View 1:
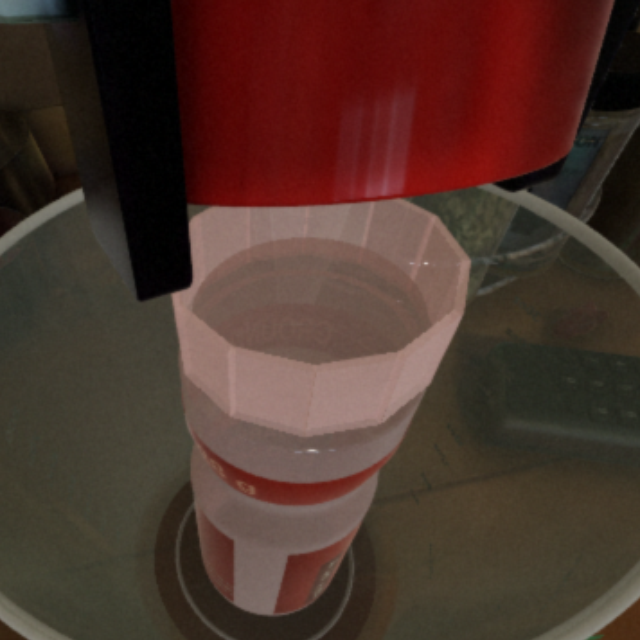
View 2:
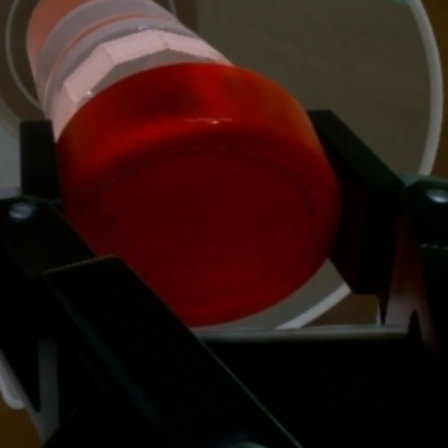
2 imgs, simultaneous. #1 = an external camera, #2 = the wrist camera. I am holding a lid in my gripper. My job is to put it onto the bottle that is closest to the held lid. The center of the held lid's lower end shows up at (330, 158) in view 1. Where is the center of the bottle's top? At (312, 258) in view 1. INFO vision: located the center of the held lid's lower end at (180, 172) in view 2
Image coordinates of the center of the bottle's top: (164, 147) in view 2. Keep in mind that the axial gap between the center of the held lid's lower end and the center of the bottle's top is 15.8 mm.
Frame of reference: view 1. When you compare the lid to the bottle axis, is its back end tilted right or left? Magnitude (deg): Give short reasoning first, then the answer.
Leading end at (330, 158)
10 mm back along its center line: (333, 66)
If it were straight, that would be at (342, 71)
The difference has a component of 9.9 px left
At about 8.45 px/mm, that's 9.9 / 8.45 = 1.2 mm
Its back end leans asin(1.2 / 10) = 7° that way, so its leading end points right
Answer: left, 7°

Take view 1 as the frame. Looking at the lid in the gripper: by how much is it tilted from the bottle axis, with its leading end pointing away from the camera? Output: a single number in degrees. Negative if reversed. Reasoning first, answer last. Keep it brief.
If it were straight, the lid would be seen about 64° from end-on
It's seen about 81° from end-on
Its back end leans 81 - 64 = 17° farther from the camera, so its leading end points closer to the camera
Answer: -17
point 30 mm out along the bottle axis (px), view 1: (344, 27)
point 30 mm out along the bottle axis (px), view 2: (202, 199)
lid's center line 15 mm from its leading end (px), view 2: (192, 222)
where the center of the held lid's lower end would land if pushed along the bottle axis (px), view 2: (162, 146)
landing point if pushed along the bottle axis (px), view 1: (315, 258)
